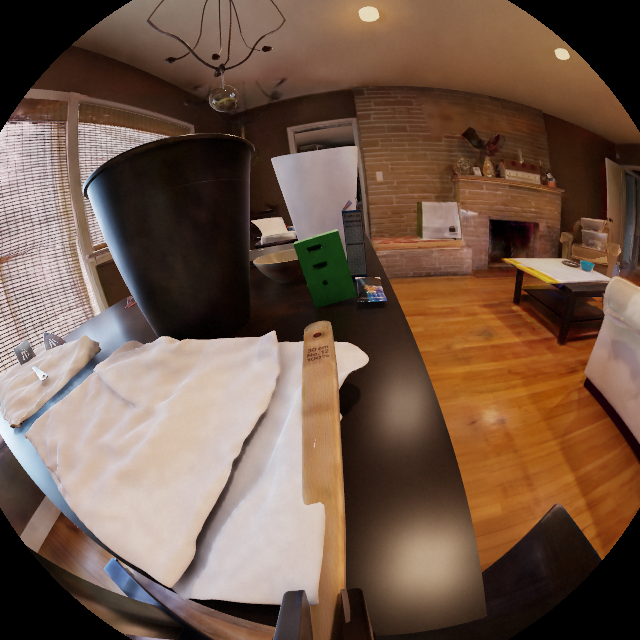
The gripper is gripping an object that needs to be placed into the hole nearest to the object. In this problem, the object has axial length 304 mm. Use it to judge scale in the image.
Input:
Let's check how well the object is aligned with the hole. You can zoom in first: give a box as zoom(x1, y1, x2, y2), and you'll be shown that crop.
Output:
zoom(200, 240, 380, 420)
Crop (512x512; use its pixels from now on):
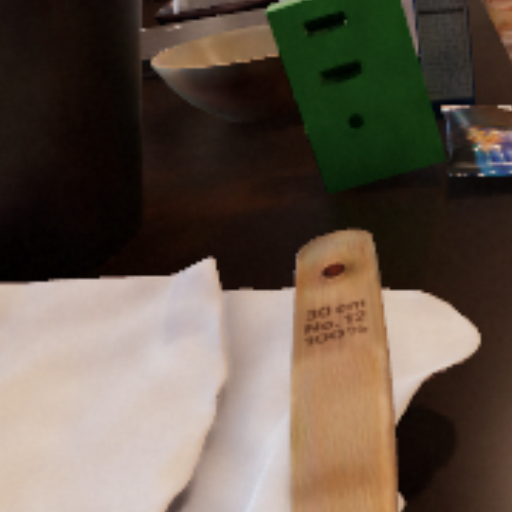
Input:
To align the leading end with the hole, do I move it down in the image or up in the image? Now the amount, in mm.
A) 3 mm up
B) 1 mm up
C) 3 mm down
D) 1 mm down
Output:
A
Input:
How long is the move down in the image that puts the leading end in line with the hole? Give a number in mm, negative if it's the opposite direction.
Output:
-3
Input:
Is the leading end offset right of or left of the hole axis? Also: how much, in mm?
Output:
left, 3 mm
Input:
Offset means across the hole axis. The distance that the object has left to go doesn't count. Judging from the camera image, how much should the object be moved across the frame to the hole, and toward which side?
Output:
3 mm toward the right
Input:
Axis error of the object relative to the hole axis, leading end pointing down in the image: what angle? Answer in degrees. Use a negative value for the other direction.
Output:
-3.8
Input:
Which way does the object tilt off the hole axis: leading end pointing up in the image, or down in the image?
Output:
up
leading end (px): (335, 242)
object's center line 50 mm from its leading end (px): (339, 352)
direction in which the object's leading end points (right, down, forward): [-0.03, -0.48, 0.88]
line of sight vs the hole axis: 12.9°
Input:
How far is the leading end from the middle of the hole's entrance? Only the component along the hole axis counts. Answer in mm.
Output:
Unclear when looking along the axis: probably 165 to 206 mm. A look from the side would help.
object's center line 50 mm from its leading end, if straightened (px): (335, 340)
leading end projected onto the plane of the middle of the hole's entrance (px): (335, 79)
